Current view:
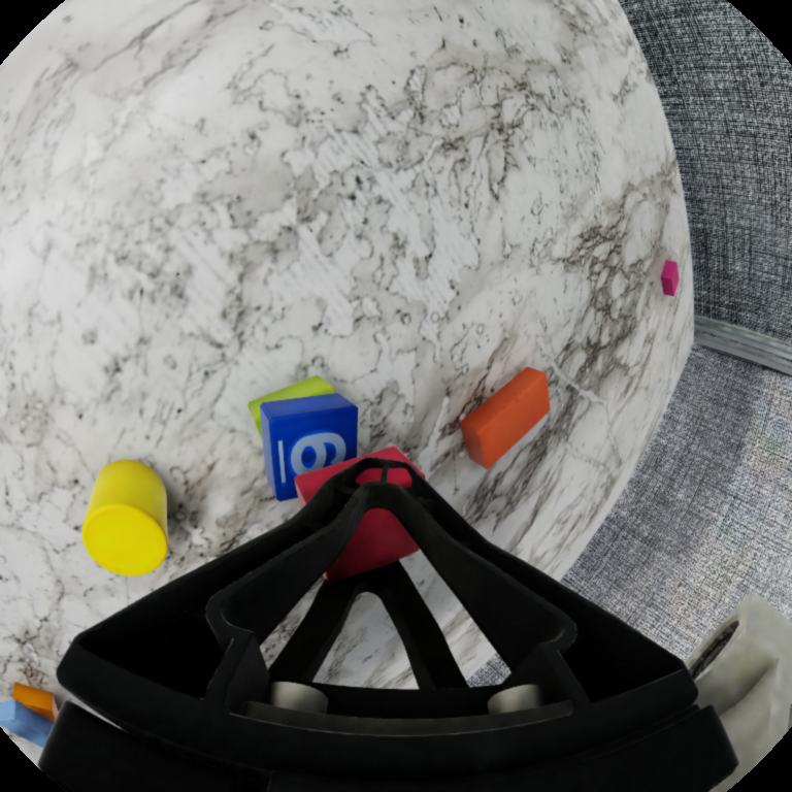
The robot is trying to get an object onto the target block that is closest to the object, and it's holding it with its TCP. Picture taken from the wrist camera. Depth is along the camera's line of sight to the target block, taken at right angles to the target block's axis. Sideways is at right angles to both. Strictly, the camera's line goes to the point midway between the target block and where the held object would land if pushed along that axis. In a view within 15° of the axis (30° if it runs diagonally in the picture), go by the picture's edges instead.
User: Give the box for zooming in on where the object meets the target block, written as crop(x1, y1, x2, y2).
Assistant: crop(220, 370, 450, 600)
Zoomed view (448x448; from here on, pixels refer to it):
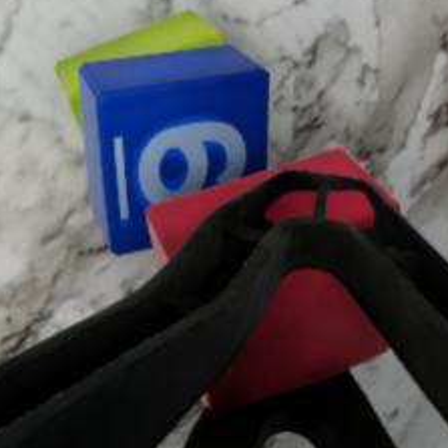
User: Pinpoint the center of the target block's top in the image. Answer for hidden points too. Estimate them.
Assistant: [190, 166]
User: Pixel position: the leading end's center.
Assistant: [255, 255]
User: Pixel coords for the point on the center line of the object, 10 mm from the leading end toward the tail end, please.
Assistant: [285, 299]
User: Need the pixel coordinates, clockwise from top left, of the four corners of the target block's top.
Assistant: [95, 94], [272, 68], [268, 223], [112, 260]
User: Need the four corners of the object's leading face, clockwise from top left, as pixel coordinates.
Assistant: [142, 204], [342, 143], [342, 291], [177, 353]
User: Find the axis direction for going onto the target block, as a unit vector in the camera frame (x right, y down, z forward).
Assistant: [-0.53, -0.31, 0.79]
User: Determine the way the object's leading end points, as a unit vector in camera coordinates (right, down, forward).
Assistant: [-0.50, -0.39, 0.77]
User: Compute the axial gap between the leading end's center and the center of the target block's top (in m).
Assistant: 0.0202
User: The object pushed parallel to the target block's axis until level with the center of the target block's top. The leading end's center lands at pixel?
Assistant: [203, 191]
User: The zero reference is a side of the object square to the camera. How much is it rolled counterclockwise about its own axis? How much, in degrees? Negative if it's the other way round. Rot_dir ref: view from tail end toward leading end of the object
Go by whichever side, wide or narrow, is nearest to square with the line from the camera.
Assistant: -20.1
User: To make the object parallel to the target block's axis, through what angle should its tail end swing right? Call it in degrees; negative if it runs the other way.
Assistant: +4.1
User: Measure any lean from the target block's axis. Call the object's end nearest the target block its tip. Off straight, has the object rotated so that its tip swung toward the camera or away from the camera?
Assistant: Toward the camera
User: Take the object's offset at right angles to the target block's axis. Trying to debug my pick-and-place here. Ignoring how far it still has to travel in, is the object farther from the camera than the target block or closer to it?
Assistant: Farther
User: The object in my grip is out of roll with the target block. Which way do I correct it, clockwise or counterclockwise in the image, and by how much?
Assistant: Clockwise, by 7.2°.
